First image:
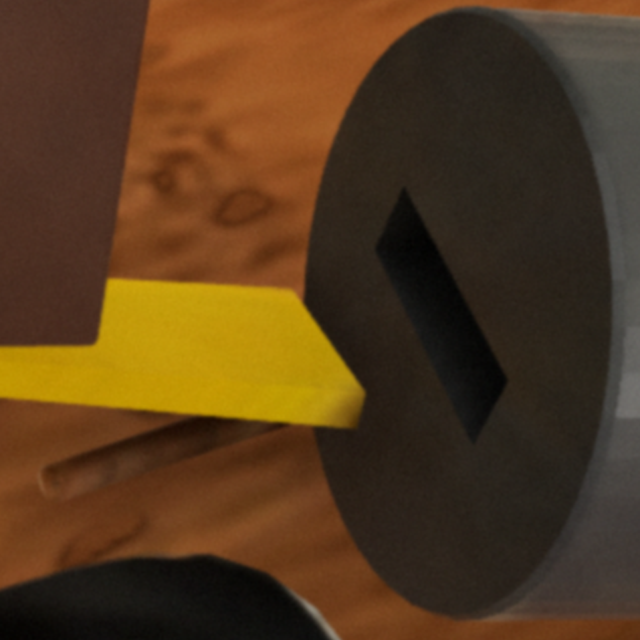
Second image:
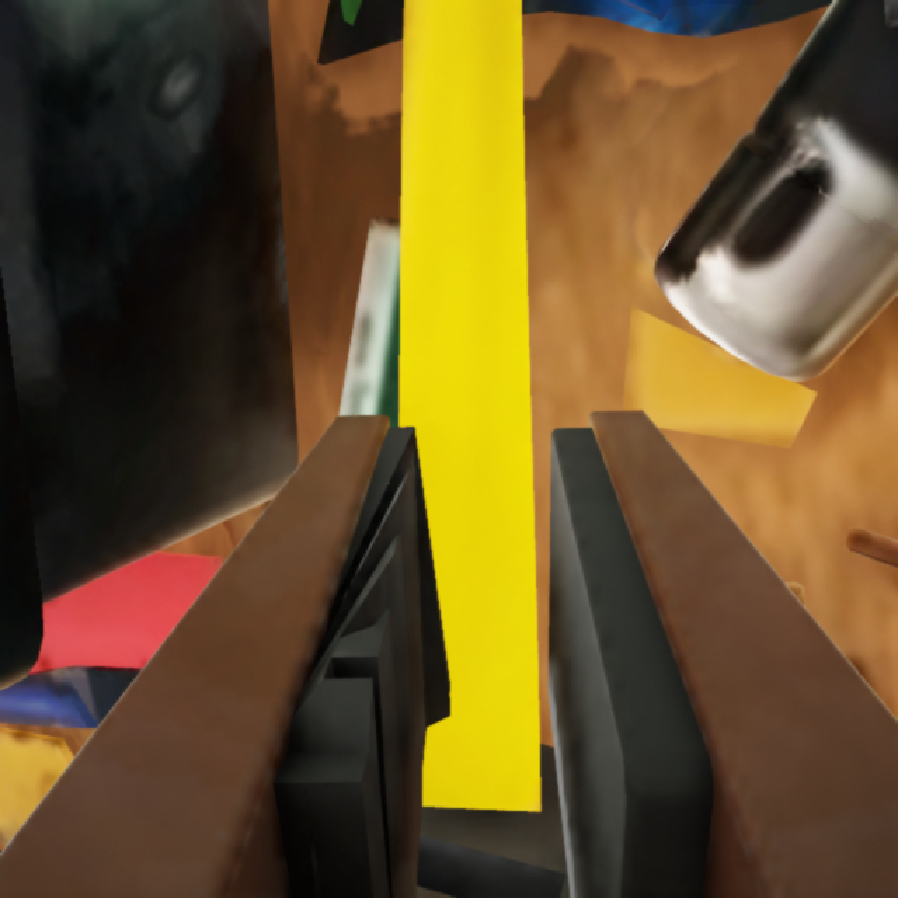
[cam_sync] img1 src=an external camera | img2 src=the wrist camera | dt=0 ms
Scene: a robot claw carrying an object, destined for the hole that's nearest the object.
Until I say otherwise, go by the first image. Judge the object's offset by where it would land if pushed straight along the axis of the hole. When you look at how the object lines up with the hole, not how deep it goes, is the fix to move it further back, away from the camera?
No
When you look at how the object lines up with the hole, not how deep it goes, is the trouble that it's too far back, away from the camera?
Yes
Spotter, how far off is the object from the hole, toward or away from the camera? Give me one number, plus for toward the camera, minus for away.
-1 mm
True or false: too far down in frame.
True
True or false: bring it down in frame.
False
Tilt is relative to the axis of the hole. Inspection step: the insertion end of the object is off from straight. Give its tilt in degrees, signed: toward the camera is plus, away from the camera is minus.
4°
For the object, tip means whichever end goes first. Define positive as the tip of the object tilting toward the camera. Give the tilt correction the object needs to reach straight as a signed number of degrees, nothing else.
-4
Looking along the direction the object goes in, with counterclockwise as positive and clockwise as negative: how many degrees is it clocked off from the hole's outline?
18°
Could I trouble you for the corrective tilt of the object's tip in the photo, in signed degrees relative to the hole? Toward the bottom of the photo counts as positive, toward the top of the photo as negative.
-2°
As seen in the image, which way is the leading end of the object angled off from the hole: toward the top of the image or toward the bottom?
bottom
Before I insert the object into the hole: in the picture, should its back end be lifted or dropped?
Dropped
